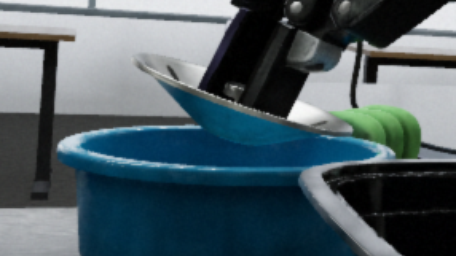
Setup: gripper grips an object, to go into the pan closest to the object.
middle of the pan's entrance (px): [234, 144]
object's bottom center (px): [228, 138]
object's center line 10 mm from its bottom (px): [238, 113]
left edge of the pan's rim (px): [79, 139]
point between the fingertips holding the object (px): [238, 112]
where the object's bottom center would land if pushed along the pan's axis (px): [227, 146]
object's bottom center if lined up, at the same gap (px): [235, 137]
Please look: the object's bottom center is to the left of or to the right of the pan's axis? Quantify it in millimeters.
2.4 mm left
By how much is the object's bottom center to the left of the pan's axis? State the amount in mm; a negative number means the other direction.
+2.4
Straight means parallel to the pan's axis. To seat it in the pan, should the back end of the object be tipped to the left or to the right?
left
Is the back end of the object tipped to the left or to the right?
right
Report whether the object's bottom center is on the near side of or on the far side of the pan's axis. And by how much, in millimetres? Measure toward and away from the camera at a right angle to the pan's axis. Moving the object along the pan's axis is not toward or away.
Can't tell exactly from this view: somewhere between 16.0 mm to the near side and 2.0 mm to the far side. I'd look again from closer, or from another side.
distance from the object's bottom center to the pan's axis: 4.3 mm
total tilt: 17°
